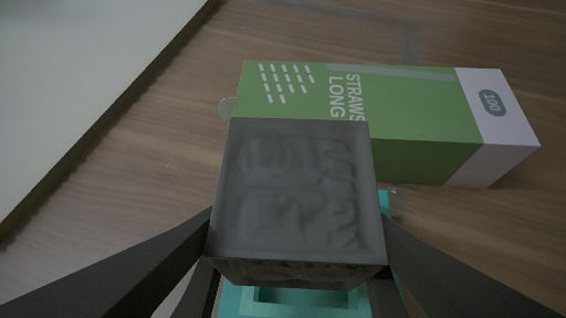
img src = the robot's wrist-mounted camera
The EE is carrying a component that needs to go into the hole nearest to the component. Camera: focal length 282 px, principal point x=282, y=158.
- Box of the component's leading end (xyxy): [232, 180, 352, 291]
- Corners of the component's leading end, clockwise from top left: x=246, y=180, x=344, y=184, x=352, y=291, x=232, y=285
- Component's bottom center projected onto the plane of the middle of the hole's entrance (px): x=292, y=244
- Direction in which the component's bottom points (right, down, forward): [0.01, 0.54, 0.84]
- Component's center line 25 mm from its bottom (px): x=294, y=210

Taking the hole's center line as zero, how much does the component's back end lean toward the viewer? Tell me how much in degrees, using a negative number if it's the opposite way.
1

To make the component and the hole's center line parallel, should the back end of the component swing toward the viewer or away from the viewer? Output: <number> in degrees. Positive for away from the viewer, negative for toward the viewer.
1
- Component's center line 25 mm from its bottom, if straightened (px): x=294, y=210

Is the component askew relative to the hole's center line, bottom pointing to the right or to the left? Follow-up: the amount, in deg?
0°
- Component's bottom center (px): x=293, y=230

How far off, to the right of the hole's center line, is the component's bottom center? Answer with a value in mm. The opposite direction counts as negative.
-8.4

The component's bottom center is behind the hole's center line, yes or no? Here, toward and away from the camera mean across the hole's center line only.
Yes
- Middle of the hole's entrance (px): x=306, y=252
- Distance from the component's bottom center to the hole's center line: 8.8 mm
